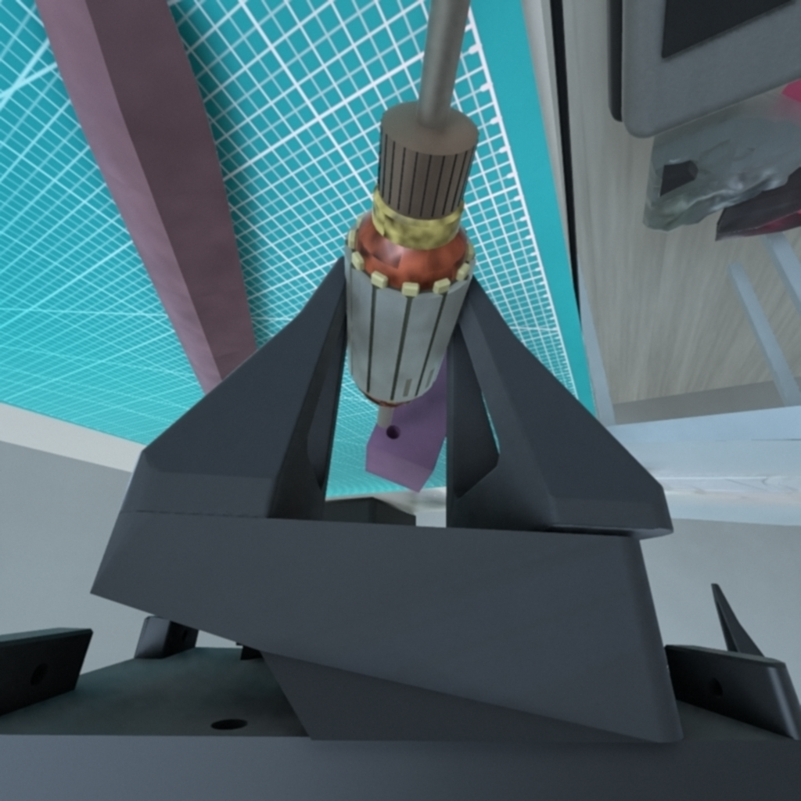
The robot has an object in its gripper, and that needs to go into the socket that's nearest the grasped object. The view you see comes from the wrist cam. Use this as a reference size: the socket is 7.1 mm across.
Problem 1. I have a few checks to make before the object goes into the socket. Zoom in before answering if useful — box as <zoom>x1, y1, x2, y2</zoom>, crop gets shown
<zoom>340, 370, 440, 470</zoom>
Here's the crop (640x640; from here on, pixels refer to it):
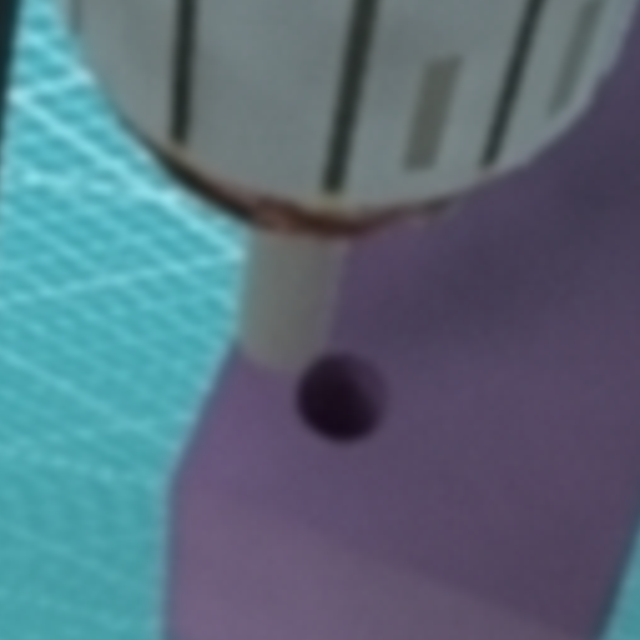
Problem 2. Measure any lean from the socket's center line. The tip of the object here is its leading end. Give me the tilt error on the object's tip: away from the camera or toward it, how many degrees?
Toward the camera, 3.6°
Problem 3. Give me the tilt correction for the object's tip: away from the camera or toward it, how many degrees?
Away from the camera, 3.6°
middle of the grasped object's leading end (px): (280, 333)
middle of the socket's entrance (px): (342, 397)
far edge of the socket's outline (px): (350, 354)
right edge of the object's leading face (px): (326, 342)
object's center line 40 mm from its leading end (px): (328, 37)
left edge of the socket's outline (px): (294, 389)
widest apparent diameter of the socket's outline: 97 px
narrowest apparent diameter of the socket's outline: 89 px
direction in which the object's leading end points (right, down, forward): [-0.10, 0.47, 0.87]
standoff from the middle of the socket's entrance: 11.9 mm
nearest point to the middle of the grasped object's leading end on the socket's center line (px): (355, 340)
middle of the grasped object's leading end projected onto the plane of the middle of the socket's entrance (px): (272, 391)
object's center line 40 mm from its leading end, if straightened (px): (320, 74)
